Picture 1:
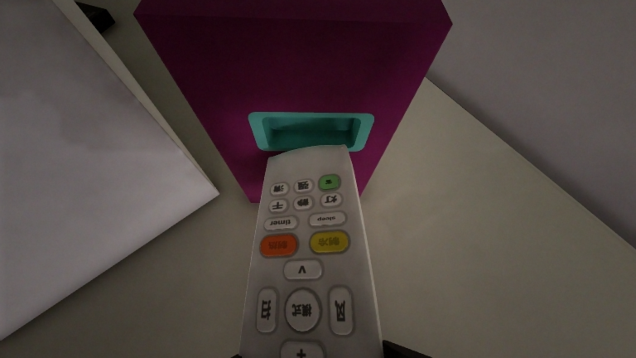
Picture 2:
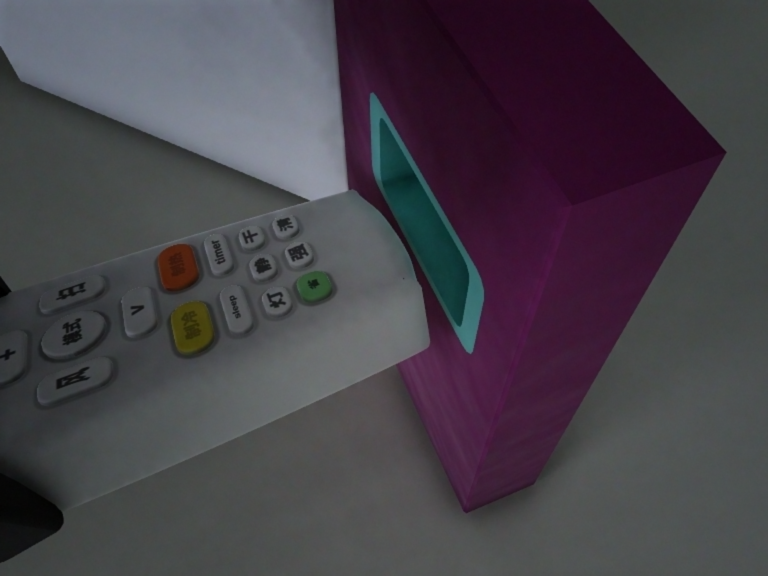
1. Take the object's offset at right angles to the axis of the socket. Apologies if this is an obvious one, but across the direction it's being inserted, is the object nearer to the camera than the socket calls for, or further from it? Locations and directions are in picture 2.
further
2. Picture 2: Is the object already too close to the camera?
No
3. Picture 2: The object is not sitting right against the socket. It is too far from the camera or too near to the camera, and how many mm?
Too far from the camera, by 10.3 mm.
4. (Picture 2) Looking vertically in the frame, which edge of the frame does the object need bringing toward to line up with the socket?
The top edge
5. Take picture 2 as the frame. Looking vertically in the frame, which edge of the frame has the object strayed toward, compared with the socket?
The bottom edge
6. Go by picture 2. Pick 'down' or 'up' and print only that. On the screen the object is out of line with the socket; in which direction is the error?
down
